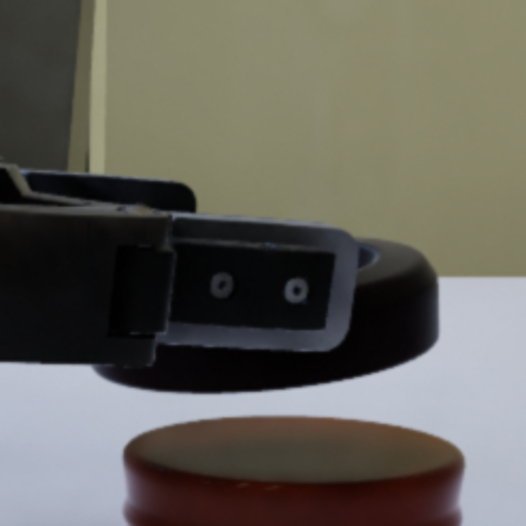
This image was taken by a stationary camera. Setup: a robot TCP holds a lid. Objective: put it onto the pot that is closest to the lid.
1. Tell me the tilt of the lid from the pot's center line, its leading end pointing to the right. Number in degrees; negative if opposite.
6

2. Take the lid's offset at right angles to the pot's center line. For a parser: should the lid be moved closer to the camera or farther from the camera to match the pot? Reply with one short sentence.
It should be moved farther from the camera.

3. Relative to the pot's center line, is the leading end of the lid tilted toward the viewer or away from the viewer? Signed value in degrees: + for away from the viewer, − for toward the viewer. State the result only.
2

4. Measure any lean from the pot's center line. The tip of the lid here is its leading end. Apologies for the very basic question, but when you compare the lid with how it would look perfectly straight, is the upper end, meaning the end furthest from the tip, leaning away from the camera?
No
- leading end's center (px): x=265, y=353
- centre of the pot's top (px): x=294, y=447
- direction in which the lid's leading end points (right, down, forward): [0.09, 0.98, 0.16]
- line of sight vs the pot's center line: 78°
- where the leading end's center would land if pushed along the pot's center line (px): x=263, y=450
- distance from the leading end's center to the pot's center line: 7 mm
